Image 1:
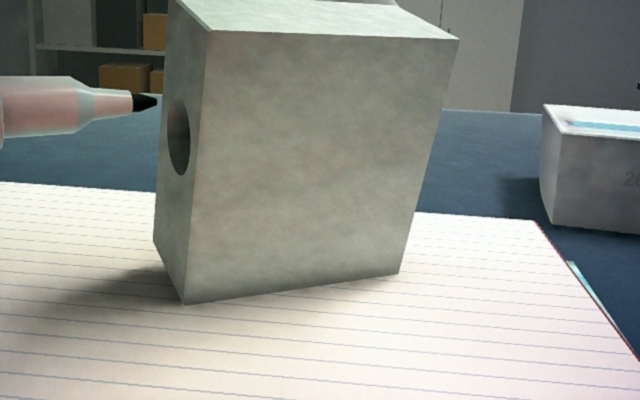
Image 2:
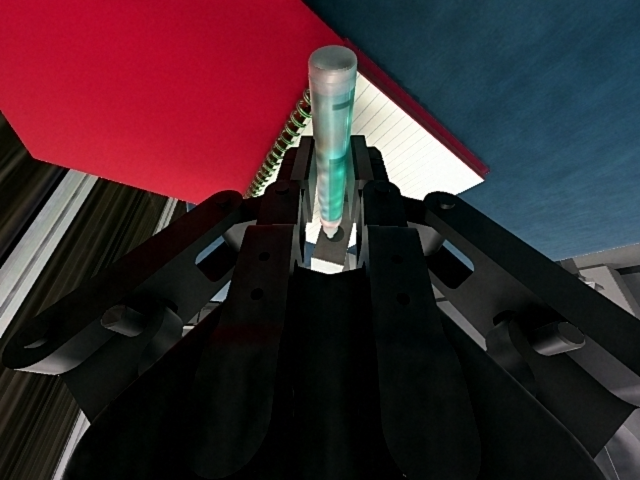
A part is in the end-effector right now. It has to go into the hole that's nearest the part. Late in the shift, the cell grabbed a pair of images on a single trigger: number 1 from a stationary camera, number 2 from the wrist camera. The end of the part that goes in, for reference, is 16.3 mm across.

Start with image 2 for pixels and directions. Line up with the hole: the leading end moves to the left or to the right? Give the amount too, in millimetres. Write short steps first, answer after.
Leading end at (330, 238), hole at (334, 233)
Gap along the axis ≈ 6.3 mm
Pushed straight in, it lands at (329, 241)
Its miss has a component of 3.1 px to the left
Scale that way ≈ 1.08 px/mm
Offset = 3.1 / 1.08 = 2.9 mm
Answer: 2.9 mm right
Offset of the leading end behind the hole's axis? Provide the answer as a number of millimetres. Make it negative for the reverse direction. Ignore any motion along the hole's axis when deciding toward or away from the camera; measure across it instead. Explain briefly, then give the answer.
Image 2: leading end at (330, 238), hole at (334, 233)
Image 1: leading end at (156, 101), hole at (178, 135)
Let g be the gap along the axis, d the offset away from image 2's camera, and s the offset to the right in image 2
s ≈ -2.9 mm
In image 2 it looks -5.2 mm out along the axis: 0.47 g + 0.88 d + 0.01 s = -5.2
In image 1 it looks 4.3 mm out along the axis: 0.96 g + 0.1 d + 0.26 s = 4.3
Solving: g = 6.2 mm, d = -9.2 mm
Answer: -9.2
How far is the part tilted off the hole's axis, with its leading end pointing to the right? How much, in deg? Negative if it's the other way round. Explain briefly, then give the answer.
Leading end at (330, 238)
50 mm back along its center line: (330, 205)
If it were straight, that would be at (336, 206)
The difference has a component of 5.5 px to the left
At about 1.48 px/mm, that's 5.5 / 1.48 = 3.7 mm
Its rear end leans asin(3.7 / 50) = 4° that way, so its leading end points to the right
Answer: 4
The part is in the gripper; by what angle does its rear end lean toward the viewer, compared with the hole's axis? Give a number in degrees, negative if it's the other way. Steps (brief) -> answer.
If it were straight, the part would be seen about 26° from end-on
It's seen about 27° from end-on
Its rear end leans 27 - 26 = 1° away from the viewer, so its leading end points toward the viewer
Answer: -1
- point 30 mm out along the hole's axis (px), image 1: (39, 140)
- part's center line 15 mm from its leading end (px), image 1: (85, 104)
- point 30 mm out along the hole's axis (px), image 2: (338, 216)
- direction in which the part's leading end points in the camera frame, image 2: [0.04, 0.44, 0.90]
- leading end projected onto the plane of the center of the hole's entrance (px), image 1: (184, 101)
